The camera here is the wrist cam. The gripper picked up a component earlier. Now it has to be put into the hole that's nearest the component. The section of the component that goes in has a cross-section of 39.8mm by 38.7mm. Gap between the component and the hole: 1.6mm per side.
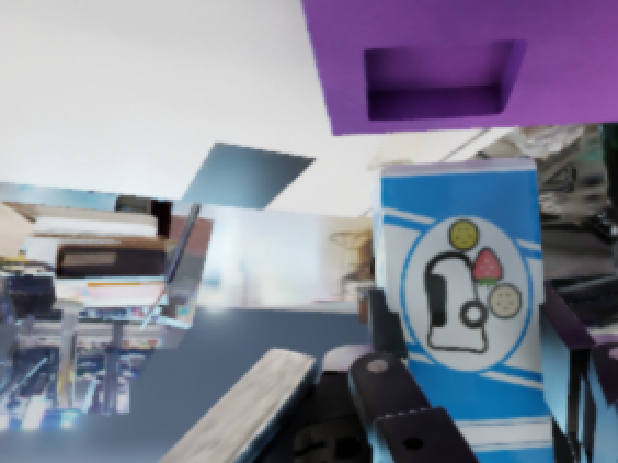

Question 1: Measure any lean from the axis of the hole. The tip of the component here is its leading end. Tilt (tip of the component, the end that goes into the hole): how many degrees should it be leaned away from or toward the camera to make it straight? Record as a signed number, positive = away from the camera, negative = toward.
15°
